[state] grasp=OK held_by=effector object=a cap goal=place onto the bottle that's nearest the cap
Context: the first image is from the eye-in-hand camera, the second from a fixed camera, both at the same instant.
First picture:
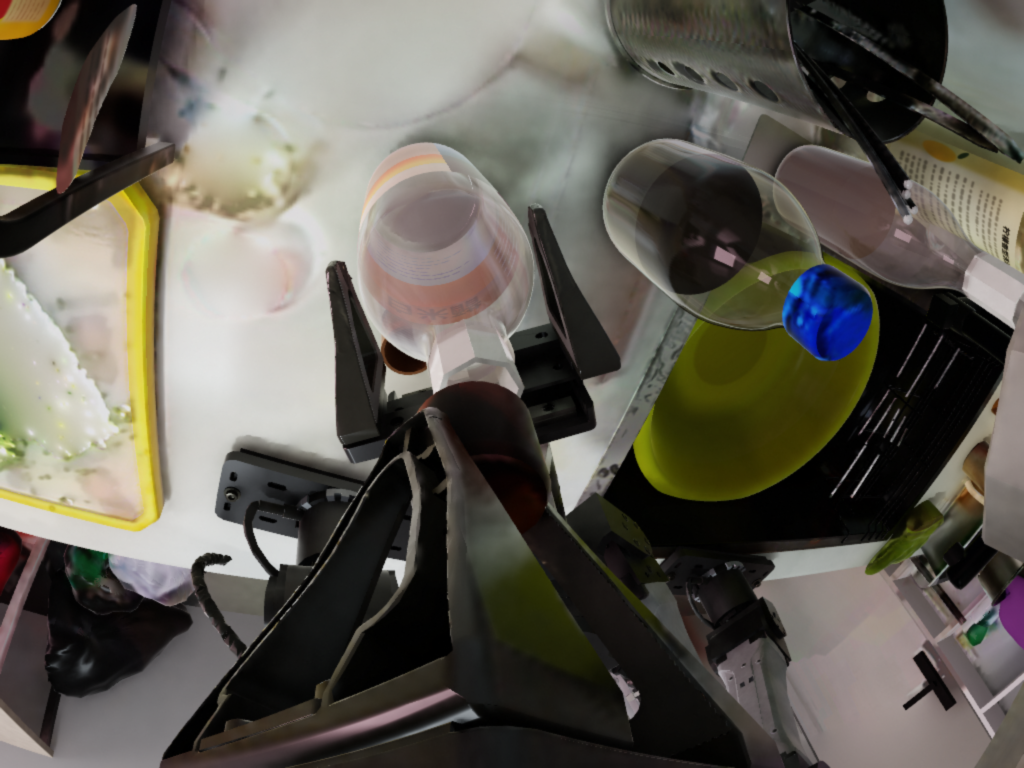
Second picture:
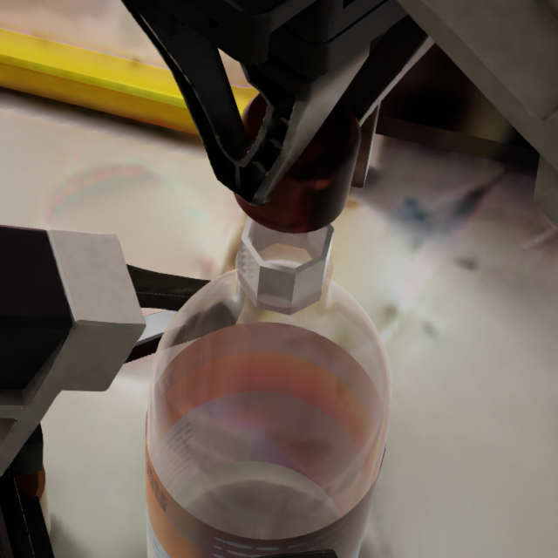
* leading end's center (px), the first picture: (472, 434)
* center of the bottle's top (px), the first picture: (480, 395)
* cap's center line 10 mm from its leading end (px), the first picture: (476, 461)
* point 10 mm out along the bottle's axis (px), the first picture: (487, 419)
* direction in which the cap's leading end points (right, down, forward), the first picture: [-0.15, -0.50, 0.85]
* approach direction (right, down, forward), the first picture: [-0.21, -0.55, 0.81]
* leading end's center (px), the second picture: (290, 185)
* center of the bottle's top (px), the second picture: (287, 233)
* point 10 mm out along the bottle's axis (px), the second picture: (290, 211)
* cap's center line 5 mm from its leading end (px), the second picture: (292, 172)
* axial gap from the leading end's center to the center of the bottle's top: 15 mm
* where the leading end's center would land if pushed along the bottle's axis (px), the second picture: (286, 218)
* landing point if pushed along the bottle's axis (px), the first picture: (463, 397)
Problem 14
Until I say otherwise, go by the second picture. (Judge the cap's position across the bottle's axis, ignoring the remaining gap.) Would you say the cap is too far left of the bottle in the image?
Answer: Yes
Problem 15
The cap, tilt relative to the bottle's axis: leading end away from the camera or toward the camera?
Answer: toward
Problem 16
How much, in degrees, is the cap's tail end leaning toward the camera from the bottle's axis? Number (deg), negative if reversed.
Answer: -4
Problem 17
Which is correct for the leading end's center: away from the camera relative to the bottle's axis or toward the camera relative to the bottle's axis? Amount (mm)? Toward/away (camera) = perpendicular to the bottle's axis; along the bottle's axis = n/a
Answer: away, 4 mm
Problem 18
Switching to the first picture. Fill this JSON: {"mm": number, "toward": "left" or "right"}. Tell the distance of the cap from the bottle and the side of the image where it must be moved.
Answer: {"mm": 4, "toward": "right"}
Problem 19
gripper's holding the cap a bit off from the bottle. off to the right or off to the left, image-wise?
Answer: to the left
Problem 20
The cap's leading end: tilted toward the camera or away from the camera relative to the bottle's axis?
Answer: away
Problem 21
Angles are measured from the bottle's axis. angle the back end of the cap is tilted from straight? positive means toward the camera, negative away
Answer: +4°
